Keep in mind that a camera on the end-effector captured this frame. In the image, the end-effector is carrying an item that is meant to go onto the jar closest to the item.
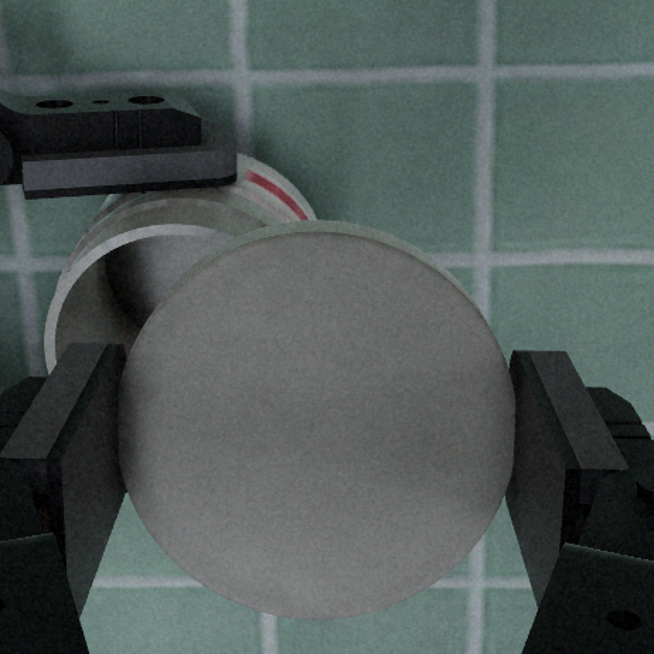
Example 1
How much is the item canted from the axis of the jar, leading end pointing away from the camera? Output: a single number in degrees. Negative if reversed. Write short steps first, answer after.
If it were straight, the item would be seen about 28° from end-on
It's seen about 17° from end-on
Its back end leans 28 - 17 = 11° nearer to the camera, so its leading end points further from the camera
Final answer: 11
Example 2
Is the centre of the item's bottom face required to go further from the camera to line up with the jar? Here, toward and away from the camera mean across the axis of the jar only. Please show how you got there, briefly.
Leading end at [317, 406], jar at [180, 353]
Gap along the axis ≈ 30.8 mm
Pushed straight on, it lands at [321, 319]
Its miss has a component of 58.7 px nearer to the camera
Scale that way ≈ 5.47 px/mm
Offset = 58.7 / 5.47 = 10.7 mm
Final answer: yes
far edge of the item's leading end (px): [281, 581]
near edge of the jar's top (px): [201, 225]
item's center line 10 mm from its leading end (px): [316, 428]
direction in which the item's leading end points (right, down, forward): [0.01, -0.15, 0.99]
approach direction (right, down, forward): [0.02, -0.33, 0.94]
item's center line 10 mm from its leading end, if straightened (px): [315, 442]
